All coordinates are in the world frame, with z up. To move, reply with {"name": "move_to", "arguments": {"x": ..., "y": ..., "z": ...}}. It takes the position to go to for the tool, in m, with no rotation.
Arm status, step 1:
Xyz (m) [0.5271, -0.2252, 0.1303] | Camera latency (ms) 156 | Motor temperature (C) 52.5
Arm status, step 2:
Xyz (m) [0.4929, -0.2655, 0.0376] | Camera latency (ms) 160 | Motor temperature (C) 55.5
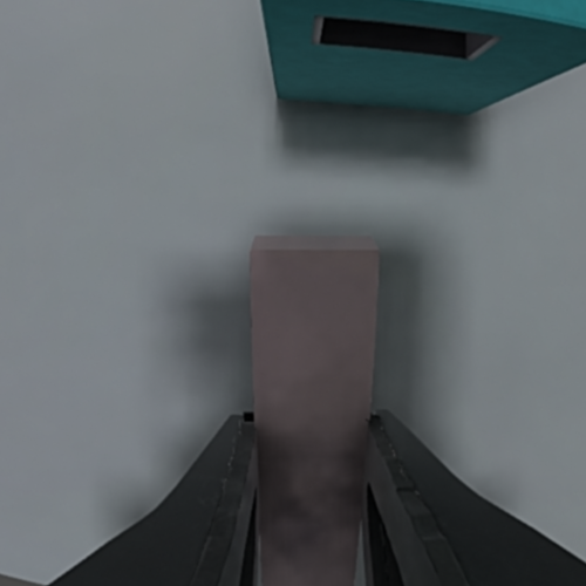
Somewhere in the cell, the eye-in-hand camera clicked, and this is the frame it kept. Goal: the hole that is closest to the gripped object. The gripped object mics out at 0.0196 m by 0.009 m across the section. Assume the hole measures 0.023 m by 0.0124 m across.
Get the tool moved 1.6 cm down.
{"name": "move_to", "arguments": {"x": 0.4929, "y": -0.2655, "z": 0.0216}}
